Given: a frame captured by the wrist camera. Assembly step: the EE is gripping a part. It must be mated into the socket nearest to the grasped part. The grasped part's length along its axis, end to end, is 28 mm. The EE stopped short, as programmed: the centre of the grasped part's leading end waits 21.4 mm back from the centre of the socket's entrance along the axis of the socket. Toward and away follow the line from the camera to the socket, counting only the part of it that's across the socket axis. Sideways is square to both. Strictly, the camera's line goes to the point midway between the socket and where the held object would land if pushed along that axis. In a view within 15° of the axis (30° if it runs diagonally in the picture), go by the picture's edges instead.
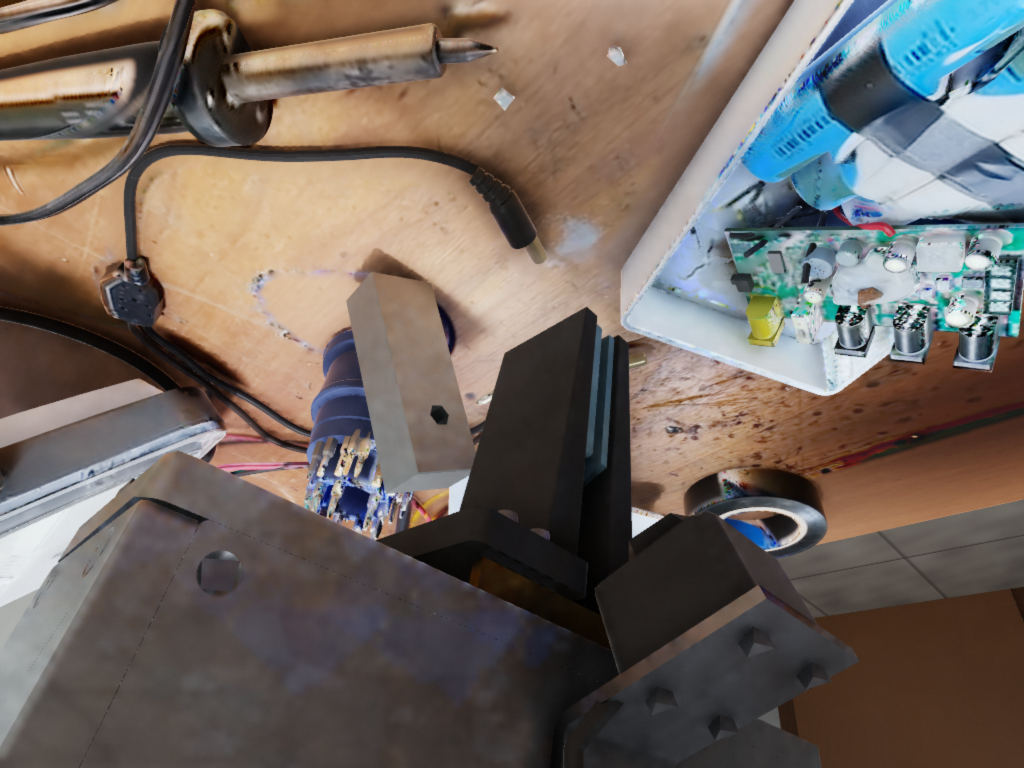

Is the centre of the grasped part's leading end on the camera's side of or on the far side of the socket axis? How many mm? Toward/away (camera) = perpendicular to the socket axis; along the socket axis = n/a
camera's side, 4.4 mm
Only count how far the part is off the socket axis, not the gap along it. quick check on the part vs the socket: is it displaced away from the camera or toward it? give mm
toward the camera, 4.4 mm
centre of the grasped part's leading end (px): (477, 403)
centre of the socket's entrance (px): (439, 414)
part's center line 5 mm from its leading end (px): (487, 397)
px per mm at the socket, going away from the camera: 2.2
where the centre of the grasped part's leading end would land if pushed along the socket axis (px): (438, 430)
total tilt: 5 degrees
